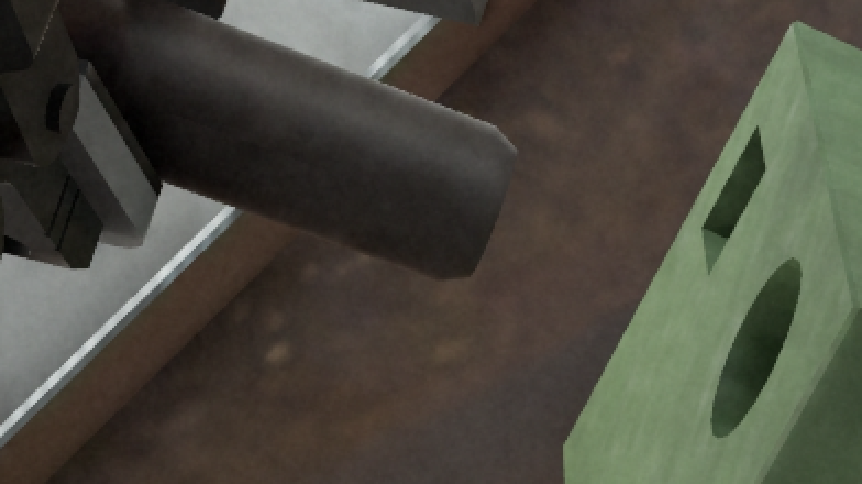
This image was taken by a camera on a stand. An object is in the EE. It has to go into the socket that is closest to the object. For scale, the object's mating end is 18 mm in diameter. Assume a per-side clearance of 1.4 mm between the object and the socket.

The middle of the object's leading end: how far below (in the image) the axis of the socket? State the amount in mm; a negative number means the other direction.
-1.8

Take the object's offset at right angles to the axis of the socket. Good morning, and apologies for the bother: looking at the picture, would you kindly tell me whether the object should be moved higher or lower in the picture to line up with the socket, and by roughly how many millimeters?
Lower, by 1.8 mm

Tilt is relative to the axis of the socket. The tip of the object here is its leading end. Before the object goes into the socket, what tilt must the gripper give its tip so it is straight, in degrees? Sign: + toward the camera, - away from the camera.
-4°

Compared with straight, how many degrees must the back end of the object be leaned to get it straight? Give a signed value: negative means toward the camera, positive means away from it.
-4°

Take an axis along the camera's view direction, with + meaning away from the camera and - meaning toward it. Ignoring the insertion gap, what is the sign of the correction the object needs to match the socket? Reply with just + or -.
-

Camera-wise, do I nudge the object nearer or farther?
nearer

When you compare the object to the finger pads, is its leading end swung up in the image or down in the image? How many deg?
down, 1°

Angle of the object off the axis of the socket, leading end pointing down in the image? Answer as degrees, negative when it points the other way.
-3

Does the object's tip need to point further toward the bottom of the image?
Yes

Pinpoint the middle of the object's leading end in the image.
(492, 213)

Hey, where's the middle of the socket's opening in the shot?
(755, 348)

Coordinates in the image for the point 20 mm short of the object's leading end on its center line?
(319, 148)

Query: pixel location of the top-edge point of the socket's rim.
(795, 257)

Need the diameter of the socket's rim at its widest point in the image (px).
196 px

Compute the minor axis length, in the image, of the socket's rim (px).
47 px

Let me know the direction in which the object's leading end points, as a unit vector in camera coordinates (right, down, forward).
[0.93, 0.35, 0.10]

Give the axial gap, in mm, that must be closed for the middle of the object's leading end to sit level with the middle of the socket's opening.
30.0 mm

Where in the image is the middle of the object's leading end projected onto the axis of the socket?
(501, 236)
